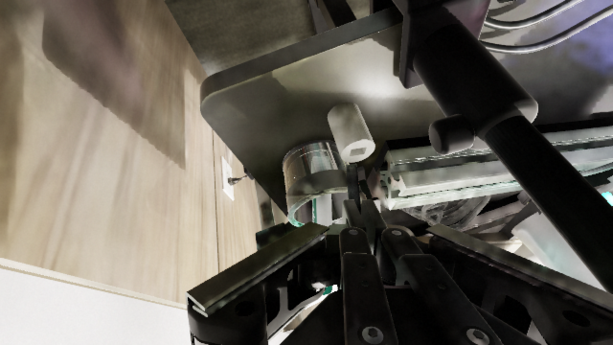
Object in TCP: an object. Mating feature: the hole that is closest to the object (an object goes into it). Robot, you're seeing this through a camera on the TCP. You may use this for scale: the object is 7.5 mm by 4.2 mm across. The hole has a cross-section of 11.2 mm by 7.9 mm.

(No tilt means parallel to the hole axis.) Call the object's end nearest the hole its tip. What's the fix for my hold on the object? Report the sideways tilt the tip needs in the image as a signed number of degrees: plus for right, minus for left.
-12.2°
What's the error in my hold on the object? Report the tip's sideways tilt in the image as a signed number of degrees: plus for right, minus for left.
12.2°
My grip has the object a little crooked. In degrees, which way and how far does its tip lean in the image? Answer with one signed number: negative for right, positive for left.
-12.2°
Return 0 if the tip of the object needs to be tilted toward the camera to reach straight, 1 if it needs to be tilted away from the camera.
0
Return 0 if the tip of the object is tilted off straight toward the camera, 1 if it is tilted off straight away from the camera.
1
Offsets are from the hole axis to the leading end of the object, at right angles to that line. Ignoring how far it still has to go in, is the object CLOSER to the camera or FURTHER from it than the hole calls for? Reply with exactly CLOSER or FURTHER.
FURTHER
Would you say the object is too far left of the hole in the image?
Yes
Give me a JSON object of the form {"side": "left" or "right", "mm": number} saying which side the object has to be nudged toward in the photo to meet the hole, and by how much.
{"side": "right", "mm": 7}
